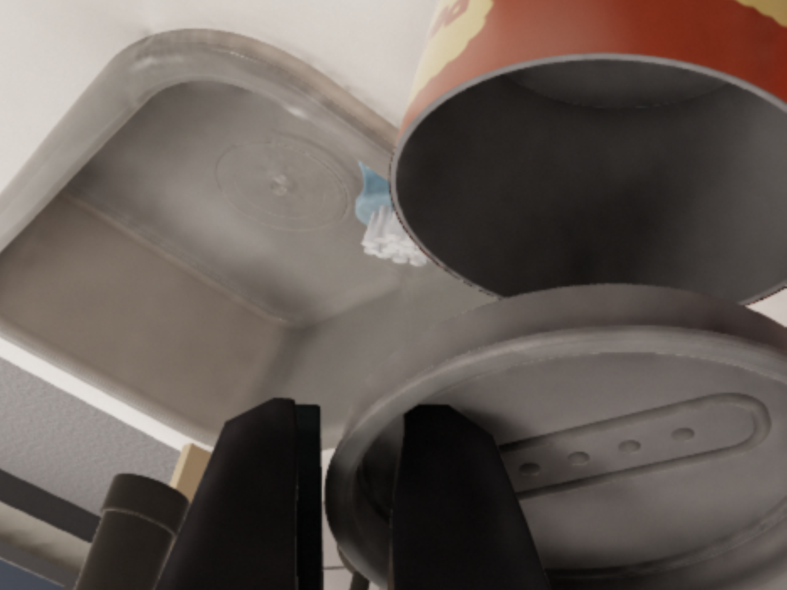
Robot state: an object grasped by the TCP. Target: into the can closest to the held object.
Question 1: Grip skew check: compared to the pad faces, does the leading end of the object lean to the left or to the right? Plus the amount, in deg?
0 degrees
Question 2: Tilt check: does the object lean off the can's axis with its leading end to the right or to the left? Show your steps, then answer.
Leading end at [576, 448]
10 mm back along its center line: [589, 515]
If it were straight, that would be at [568, 521]
The difference has a component of 20.5 px to the right
At about 8.62 px/mm, that's 20.5 / 8.62 = 2.4 mm
Its back end leans asin(2.4 / 10) = 14° that way, so its leading end points to the left
=> Left
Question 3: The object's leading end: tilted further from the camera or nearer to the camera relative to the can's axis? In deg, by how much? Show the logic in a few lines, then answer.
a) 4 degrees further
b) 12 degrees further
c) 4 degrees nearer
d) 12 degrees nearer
If it were straight, the object would be seen about 66° from end-on
It's seen about 54° from end-on
Its back end leans 66 - 54 = 12° nearer to the camera, so its leading end points further from the camera
=> b
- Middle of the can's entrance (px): [596, 210]
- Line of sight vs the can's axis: 52 degrees
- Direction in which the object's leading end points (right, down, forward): [0.10, -0.66, 0.75]
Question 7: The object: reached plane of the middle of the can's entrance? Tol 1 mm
No
